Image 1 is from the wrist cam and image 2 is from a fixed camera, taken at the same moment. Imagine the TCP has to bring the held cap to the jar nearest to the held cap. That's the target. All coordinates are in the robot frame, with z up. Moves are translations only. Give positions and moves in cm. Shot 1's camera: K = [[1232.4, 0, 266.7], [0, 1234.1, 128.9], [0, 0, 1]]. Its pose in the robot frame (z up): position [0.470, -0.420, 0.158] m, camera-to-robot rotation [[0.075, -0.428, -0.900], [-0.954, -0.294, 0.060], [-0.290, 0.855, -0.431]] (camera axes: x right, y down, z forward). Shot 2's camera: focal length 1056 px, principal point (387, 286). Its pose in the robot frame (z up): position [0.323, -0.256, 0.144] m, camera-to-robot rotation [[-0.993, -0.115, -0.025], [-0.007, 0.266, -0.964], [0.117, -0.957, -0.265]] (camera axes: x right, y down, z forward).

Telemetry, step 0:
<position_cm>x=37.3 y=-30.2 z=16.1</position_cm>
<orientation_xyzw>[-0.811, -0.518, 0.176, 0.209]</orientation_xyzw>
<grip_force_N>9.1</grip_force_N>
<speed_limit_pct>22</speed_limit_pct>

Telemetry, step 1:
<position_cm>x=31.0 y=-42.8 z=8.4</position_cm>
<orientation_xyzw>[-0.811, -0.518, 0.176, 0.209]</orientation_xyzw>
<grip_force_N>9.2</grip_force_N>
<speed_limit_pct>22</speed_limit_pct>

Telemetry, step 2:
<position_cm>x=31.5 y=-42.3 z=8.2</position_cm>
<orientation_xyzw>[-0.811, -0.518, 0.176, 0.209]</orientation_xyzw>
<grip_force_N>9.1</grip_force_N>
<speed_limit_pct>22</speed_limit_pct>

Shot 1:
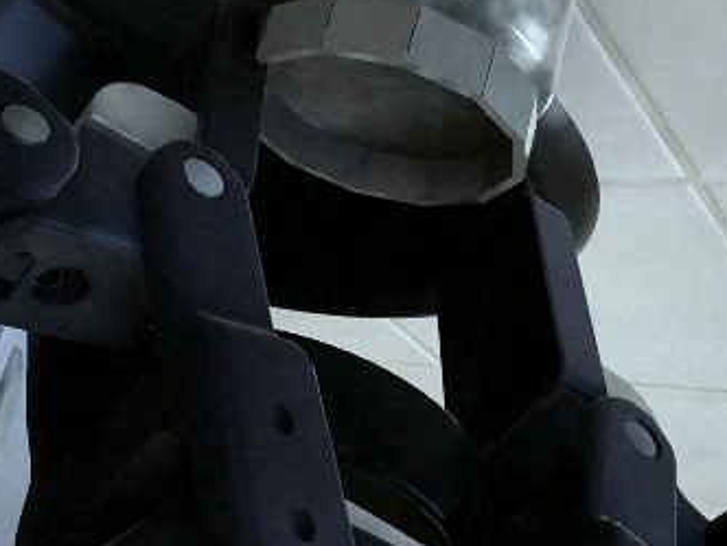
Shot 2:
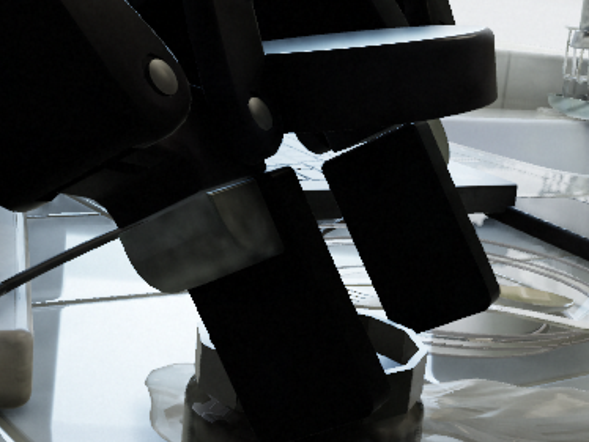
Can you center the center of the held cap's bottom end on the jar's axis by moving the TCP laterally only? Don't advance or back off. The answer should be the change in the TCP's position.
x=0.3 y=0.0 z=0.0
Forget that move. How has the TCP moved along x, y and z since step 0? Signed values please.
x=-5.8 y=-12.1 z=-7.9
